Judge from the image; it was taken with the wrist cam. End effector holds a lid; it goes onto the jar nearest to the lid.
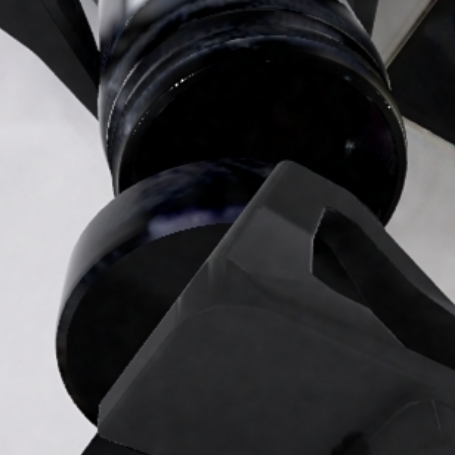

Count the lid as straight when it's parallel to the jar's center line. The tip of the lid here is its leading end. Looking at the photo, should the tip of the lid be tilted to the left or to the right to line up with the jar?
To the left.
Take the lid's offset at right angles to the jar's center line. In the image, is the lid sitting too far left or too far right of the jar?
Left
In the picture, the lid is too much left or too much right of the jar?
Too much left
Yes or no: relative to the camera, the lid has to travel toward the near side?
Yes
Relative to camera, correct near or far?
Near
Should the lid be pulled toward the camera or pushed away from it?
pulled
